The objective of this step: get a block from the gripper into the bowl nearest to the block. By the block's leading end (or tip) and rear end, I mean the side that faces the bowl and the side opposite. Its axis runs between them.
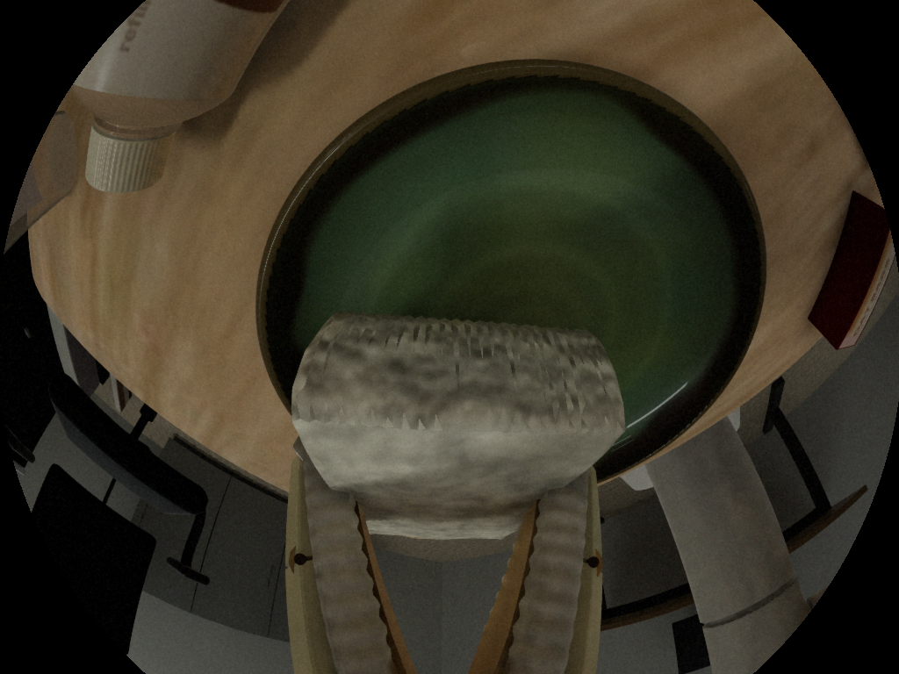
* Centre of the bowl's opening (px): (545, 396)
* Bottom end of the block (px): (447, 433)
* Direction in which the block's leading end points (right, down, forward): [0.00, -0.68, 0.73]
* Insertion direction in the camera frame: [0.00, -0.62, 0.78]
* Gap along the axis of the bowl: 7.4 mm
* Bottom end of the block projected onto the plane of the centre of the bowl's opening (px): (447, 417)
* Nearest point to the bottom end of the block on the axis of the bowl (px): (550, 412)

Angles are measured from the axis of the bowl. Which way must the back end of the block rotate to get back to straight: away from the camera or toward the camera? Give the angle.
Toward the camera, 4°

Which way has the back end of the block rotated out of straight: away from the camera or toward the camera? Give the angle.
Away from the camera, 4°

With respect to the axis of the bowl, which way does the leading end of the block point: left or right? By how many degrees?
1 deg right

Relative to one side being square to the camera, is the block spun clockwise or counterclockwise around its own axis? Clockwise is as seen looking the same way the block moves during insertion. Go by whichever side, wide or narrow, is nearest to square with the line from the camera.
Clockwise

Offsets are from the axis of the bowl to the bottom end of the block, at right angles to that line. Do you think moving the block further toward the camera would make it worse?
No

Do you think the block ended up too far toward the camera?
No
